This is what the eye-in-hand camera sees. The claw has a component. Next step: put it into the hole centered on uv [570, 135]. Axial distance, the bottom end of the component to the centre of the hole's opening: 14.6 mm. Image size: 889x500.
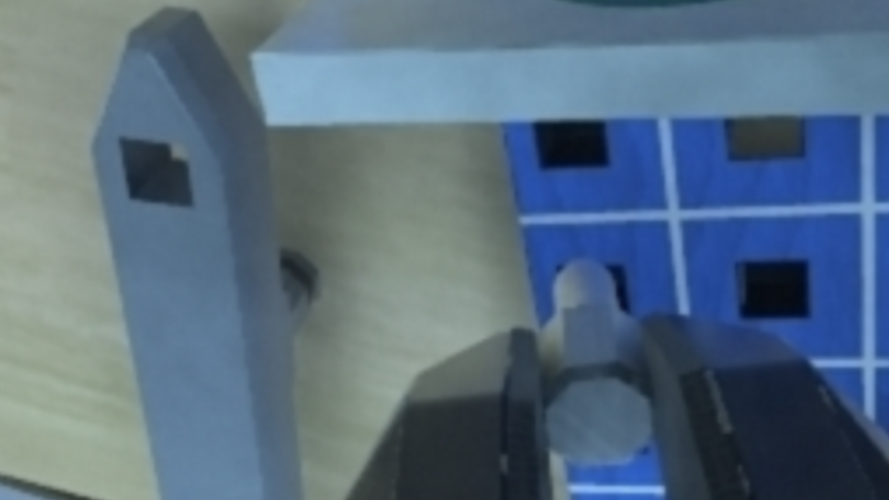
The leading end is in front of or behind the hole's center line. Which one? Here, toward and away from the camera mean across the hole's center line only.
behind
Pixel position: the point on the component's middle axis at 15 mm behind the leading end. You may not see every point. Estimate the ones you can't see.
(590, 348)
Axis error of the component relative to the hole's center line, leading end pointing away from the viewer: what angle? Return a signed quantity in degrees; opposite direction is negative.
8
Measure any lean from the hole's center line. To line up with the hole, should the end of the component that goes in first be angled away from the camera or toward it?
toward
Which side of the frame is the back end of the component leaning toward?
Right
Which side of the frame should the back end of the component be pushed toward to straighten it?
Left
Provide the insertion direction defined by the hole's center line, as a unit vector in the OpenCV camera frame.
[0.20, -0.52, 0.83]
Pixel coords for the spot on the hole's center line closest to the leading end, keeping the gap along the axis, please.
(546, 196)
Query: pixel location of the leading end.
(582, 273)
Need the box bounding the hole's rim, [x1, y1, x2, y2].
[532, 102, 607, 167]
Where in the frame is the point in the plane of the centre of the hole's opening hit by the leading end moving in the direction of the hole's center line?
(602, 208)
